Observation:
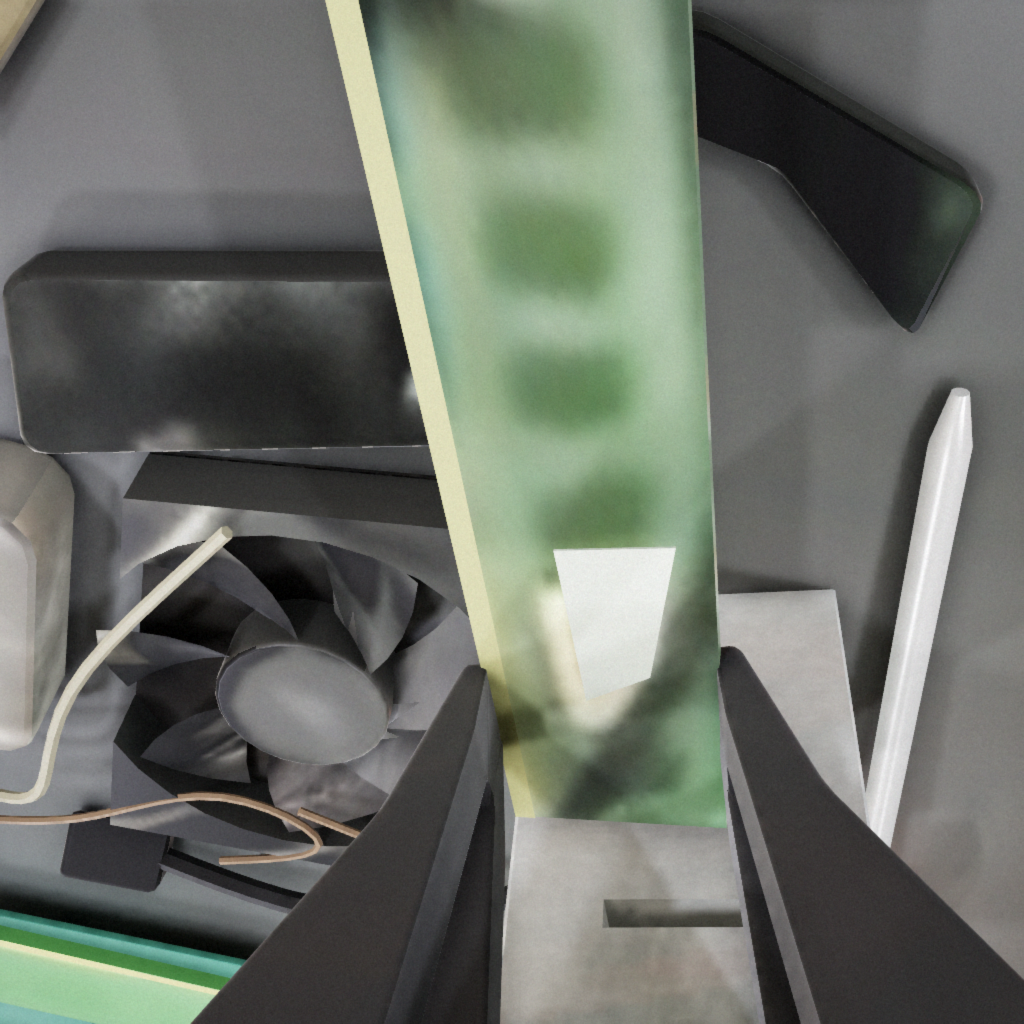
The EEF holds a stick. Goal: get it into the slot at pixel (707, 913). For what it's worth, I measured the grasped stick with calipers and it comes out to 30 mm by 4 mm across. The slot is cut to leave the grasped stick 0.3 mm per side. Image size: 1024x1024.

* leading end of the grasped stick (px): (620, 811)
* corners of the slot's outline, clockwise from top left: (603, 899), (813, 899), (816, 928), (602, 927)
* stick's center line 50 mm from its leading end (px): (584, 553)
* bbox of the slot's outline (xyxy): [602, 899, 816, 928]
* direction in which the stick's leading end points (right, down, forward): [0.14, 0.76, 0.64]
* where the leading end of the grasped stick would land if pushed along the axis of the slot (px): (631, 875)
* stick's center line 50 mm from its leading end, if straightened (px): (577, 555)

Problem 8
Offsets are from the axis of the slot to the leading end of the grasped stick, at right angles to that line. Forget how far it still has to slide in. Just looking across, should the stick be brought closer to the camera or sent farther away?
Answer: closer

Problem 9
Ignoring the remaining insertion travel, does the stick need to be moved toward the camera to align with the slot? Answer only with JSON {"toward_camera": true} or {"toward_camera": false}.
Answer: {"toward_camera": true}

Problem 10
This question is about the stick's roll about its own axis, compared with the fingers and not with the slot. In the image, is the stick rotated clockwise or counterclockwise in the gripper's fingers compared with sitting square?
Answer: clockwise

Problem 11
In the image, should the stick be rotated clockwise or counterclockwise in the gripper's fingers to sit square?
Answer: counterclockwise

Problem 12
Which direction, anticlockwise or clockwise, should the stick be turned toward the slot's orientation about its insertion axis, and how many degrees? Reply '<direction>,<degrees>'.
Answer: anticlockwise,4.2

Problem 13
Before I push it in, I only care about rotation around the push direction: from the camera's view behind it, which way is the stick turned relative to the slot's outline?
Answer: Clockwise

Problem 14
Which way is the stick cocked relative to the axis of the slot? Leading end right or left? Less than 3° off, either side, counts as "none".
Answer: none

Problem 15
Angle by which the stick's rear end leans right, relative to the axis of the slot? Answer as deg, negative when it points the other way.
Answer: 0.9

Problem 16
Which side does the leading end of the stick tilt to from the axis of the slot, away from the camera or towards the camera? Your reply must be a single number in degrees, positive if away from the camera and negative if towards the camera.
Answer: -0.3

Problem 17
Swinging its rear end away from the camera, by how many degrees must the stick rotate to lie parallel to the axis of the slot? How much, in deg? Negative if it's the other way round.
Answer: -0.3
